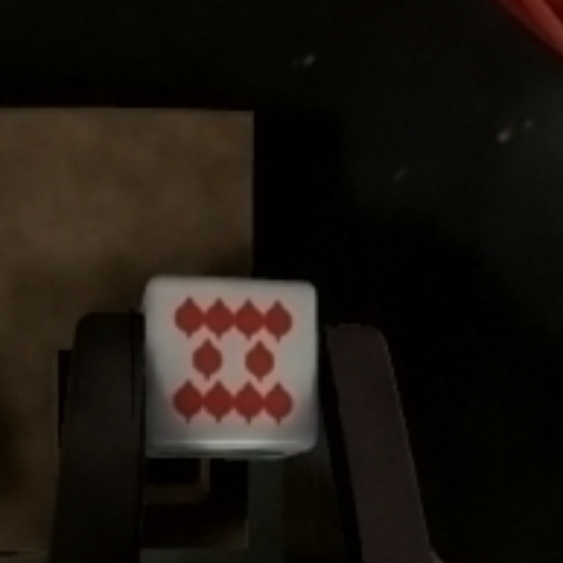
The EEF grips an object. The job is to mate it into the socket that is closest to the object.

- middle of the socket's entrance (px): (132, 427)
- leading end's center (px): (211, 384)
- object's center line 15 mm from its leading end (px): (232, 362)
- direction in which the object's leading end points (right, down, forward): [-0.11, 0.15, 0.98]
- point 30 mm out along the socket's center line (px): (145, 488)
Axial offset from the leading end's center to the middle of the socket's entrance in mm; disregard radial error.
Hard to tell when looking along the axis: roughly 0 to 8 mm. A look from the side would settle it.
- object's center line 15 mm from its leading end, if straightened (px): (230, 403)
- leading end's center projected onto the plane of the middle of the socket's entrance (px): (206, 380)
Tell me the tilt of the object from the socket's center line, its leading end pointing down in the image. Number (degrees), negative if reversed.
14
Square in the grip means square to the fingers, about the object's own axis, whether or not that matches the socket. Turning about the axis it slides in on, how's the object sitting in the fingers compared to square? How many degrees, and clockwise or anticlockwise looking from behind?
2 degrees anticlockwise
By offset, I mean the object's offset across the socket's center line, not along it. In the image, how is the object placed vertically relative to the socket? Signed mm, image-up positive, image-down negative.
+5 mm
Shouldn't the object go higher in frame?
No
